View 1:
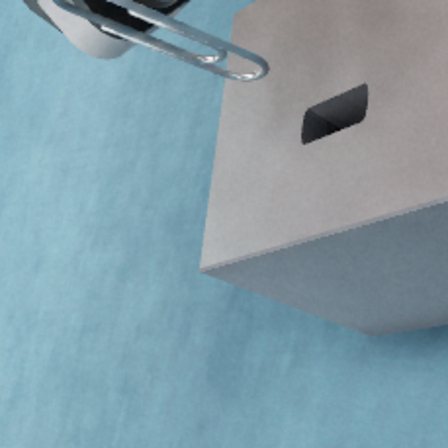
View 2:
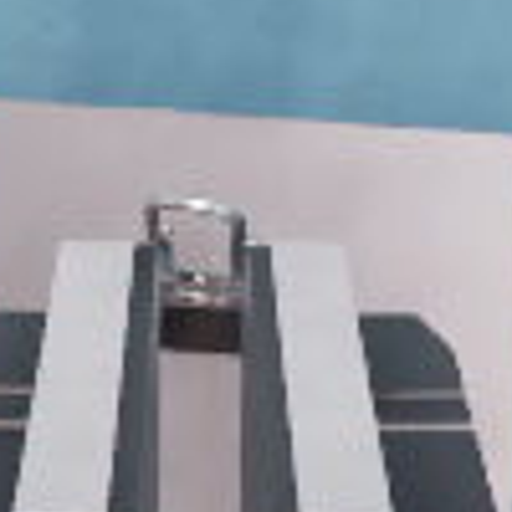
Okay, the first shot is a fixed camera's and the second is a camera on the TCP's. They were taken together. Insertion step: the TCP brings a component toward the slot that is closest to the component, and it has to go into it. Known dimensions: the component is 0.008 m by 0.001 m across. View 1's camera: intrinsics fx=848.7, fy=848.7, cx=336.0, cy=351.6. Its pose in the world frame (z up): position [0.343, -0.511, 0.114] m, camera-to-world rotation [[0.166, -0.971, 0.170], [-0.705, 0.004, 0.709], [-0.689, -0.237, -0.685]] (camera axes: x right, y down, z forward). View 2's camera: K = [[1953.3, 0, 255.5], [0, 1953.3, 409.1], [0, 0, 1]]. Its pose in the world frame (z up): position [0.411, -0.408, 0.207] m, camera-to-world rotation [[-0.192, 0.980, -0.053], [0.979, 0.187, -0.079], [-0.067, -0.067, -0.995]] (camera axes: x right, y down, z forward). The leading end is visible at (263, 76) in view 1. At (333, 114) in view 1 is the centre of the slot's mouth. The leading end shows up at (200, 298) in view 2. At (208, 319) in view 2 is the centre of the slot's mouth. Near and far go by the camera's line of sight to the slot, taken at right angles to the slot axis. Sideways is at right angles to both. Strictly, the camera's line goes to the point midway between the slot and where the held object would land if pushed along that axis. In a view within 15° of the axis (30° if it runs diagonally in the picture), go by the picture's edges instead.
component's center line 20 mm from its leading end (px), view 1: (122, 17)
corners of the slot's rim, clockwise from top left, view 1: (303, 109), (369, 80), (366, 120), (299, 146)
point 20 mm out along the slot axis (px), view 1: (221, 45)
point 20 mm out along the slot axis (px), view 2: (184, 289)
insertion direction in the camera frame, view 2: [0.07, 0.07, 1.00]
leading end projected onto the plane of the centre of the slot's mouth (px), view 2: (214, 316)
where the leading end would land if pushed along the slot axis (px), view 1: (331, 117)
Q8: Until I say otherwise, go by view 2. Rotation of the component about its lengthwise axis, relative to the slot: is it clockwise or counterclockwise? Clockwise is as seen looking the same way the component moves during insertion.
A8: clockwise
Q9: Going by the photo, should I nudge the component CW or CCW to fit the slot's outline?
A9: Nudge it 6° CCW.
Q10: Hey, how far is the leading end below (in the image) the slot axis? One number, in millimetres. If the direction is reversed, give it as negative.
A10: 0
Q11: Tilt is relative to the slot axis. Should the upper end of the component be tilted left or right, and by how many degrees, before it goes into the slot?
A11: Left, 5 degrees
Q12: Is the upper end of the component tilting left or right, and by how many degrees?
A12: Right, 5 degrees
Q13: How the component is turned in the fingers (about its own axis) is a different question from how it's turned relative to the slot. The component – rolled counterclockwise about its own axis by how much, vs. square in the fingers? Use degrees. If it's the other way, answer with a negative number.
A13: -10
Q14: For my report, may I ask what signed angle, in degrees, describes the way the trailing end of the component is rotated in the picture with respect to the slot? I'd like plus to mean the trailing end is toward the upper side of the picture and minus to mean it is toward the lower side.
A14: +5°
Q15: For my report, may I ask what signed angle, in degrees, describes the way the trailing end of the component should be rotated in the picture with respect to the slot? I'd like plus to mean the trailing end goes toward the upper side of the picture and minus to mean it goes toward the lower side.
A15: -5°
